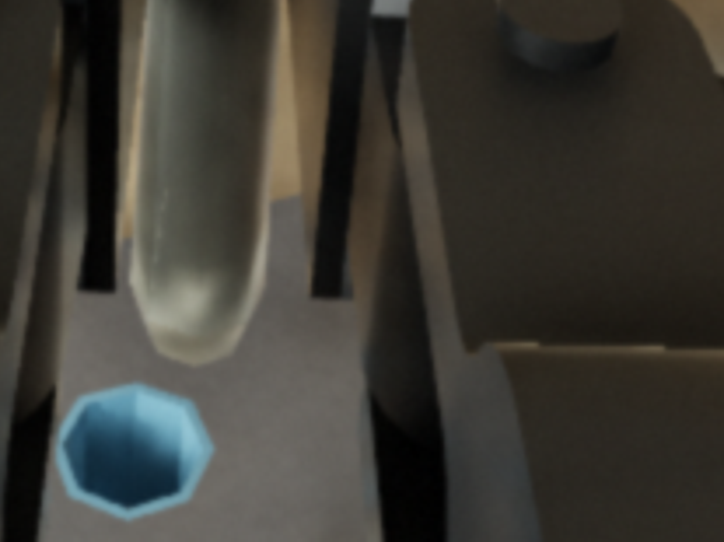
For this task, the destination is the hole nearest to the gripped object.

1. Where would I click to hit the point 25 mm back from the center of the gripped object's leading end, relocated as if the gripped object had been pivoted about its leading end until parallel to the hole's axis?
(212, 73)

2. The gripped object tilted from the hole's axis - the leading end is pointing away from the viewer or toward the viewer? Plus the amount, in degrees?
0°

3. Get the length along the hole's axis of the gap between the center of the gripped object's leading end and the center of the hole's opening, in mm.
9 mm

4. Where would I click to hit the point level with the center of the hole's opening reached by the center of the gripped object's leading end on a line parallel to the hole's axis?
(190, 403)

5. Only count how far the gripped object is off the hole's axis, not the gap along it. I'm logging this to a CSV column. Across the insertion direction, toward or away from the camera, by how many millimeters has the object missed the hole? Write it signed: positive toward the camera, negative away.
-4

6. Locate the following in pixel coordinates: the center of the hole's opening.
(132, 446)

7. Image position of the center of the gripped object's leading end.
(195, 326)

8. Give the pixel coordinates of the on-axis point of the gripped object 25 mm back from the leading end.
(210, 72)
